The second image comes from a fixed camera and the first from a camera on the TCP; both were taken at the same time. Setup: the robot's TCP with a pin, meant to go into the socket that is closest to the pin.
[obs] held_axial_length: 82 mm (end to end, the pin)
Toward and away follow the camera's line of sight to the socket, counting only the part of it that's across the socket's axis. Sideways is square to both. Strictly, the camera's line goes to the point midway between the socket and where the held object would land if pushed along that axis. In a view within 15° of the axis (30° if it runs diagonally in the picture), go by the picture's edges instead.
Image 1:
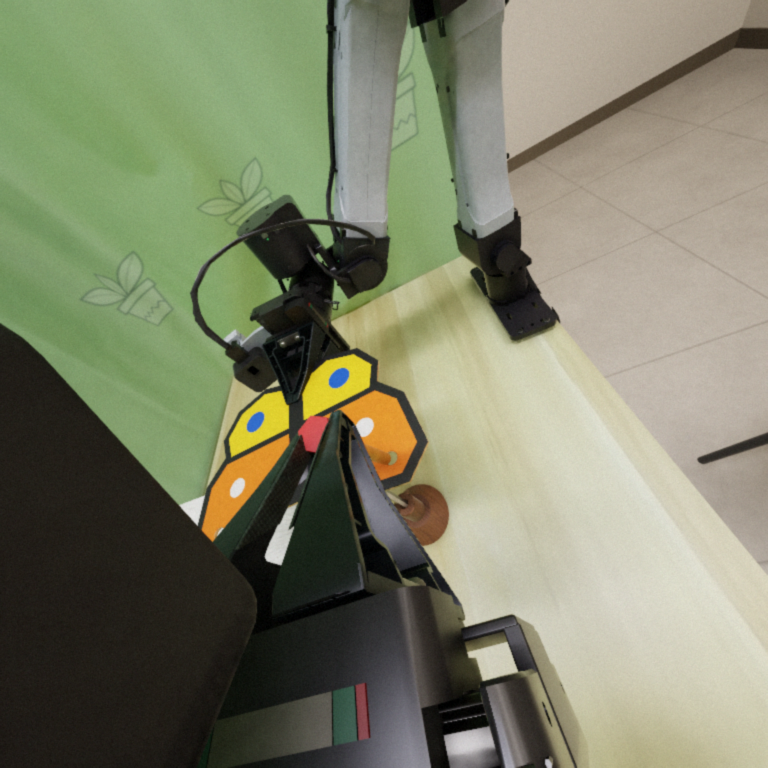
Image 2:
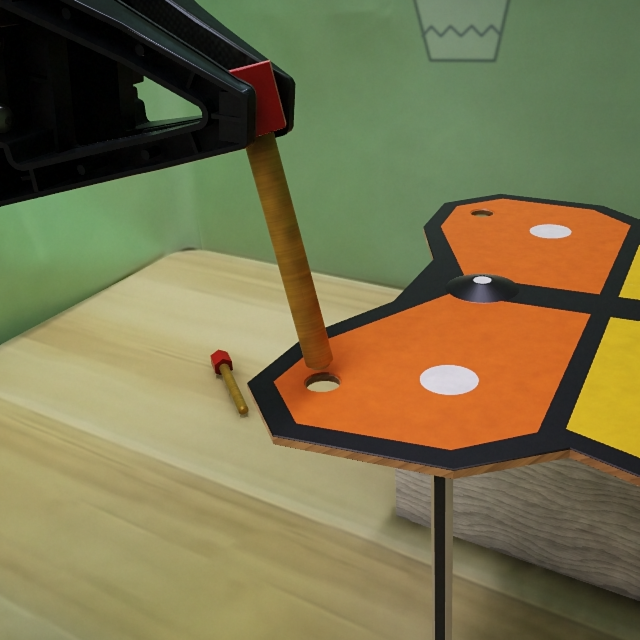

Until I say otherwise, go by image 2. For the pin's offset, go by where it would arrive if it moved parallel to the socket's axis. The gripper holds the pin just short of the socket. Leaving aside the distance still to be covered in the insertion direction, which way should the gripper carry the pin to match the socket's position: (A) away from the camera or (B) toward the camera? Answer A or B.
B

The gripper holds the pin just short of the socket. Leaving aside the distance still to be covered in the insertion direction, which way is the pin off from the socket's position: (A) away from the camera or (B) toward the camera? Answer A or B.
A

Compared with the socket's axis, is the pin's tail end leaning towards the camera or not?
No

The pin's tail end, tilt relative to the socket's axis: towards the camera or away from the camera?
Away

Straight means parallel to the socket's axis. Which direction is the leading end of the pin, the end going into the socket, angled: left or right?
right

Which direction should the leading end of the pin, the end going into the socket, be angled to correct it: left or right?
left
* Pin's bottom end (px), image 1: (386, 458)
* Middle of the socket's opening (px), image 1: (390, 457)
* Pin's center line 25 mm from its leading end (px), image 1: (370, 453)
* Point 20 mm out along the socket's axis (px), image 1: (377, 447)
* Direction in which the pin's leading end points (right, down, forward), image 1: [0.37, 0.36, 0.86]
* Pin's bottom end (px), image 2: (320, 366)
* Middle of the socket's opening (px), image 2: (322, 381)
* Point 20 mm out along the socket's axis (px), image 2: (318, 317)
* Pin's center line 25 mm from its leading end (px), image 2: (298, 283)
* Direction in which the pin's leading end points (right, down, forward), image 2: [0.24, 0.91, 0.34]
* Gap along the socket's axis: 4 mm
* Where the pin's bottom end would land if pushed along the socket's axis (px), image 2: (321, 377)
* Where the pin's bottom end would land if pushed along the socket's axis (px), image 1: (388, 460)
